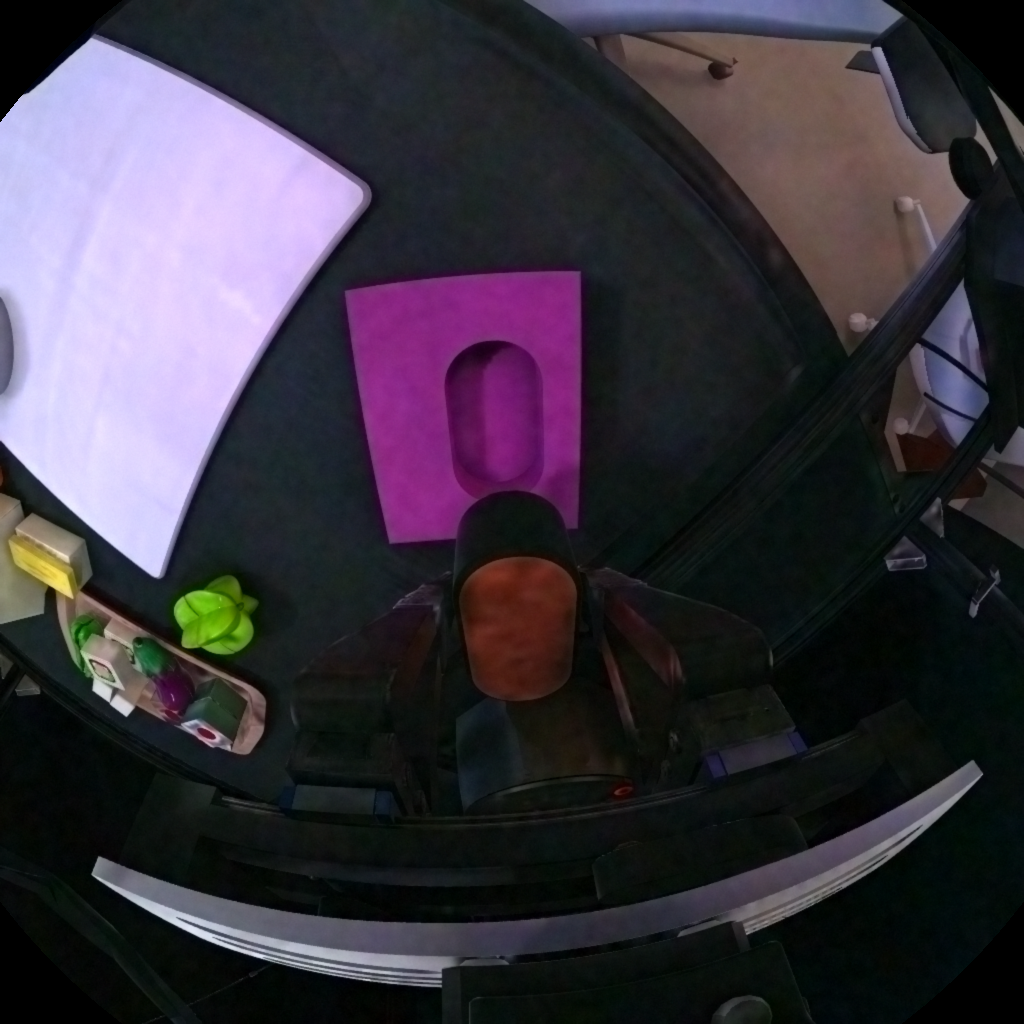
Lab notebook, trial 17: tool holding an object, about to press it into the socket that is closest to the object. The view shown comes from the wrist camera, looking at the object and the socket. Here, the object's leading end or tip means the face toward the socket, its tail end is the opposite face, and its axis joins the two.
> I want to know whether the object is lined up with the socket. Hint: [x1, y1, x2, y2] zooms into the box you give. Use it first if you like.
[320, 250, 820, 750]
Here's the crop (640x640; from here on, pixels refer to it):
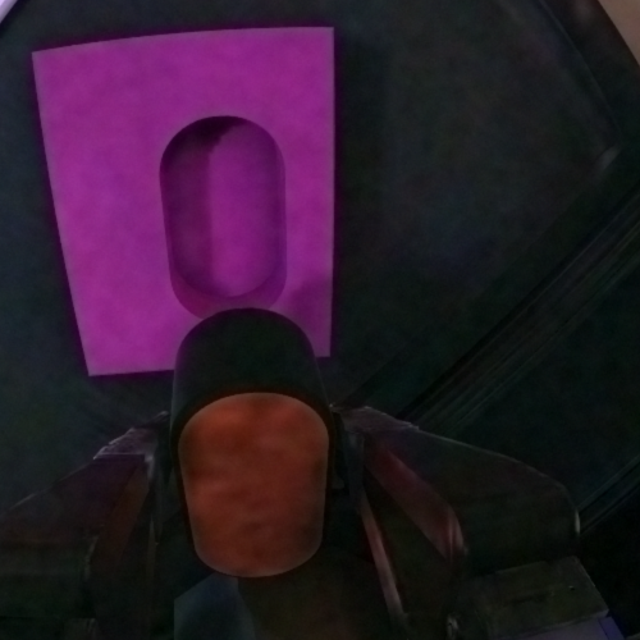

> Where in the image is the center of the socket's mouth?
(225, 226)

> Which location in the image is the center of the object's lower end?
(247, 412)

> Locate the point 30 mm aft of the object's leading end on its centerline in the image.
(255, 490)

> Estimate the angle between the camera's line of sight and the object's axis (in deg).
39 deg

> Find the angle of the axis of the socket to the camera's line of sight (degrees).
20 deg

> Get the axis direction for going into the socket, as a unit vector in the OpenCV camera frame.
[-0.08, -0.51, 0.86]

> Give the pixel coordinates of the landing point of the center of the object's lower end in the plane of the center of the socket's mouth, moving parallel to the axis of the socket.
(237, 334)

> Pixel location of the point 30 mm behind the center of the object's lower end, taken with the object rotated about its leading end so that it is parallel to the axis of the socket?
(257, 489)

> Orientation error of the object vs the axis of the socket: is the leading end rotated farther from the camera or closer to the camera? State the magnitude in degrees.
0 deg

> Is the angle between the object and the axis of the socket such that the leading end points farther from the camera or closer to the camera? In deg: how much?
0 deg

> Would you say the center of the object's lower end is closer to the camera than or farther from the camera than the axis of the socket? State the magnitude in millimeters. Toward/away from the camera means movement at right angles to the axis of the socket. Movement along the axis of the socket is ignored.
Farther, 39.7 mm

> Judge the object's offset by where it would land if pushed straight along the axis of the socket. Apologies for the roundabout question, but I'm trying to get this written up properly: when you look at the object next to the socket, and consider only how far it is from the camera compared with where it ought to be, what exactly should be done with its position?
Move it closer to the camera

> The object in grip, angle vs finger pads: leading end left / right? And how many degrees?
0 deg
